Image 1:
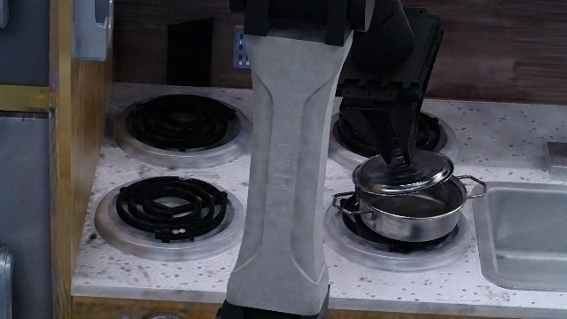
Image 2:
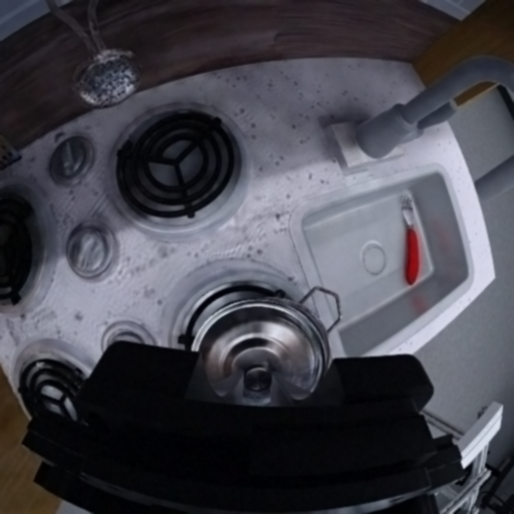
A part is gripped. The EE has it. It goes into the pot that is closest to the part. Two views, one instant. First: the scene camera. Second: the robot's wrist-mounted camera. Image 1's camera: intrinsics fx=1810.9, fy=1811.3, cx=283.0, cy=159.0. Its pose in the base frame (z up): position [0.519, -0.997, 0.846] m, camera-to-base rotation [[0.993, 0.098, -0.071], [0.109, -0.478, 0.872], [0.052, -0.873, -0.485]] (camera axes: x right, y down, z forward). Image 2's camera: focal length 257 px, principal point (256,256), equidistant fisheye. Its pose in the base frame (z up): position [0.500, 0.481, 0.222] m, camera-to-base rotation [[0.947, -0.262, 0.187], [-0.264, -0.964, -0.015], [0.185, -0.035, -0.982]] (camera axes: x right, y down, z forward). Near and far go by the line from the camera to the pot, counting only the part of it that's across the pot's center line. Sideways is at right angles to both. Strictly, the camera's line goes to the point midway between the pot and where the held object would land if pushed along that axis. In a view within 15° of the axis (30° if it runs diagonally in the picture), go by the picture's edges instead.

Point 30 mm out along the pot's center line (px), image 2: (280,382)
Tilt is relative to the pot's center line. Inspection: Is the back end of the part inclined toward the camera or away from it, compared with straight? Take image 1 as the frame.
The back end is inclined 3° away from the camera.
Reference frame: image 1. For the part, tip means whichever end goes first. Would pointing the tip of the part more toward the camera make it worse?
Yes
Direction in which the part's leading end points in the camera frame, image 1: [0.14, 0.90, 0.42]
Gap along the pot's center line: 11.7 mm
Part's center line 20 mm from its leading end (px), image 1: (400,152)
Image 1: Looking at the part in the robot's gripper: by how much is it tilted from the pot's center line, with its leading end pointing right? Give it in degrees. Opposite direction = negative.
11
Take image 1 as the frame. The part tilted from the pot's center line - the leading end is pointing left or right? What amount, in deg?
Right, 11°
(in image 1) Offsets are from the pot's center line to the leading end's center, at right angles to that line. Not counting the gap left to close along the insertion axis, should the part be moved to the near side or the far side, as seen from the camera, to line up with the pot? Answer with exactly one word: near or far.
near
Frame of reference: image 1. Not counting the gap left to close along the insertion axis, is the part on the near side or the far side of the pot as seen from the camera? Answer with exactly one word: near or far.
far
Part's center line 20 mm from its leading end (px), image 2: (257,378)
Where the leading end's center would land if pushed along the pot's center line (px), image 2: (254,359)
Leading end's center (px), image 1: (402,172)
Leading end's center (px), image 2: (258,365)
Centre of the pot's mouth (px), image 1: (411,189)
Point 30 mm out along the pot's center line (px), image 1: (414,159)
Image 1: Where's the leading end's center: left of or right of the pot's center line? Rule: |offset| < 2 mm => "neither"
Left
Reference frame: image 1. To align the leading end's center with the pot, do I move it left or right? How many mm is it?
Right, 8.6 mm
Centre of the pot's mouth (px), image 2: (269,365)
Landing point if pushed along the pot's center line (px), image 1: (401,184)
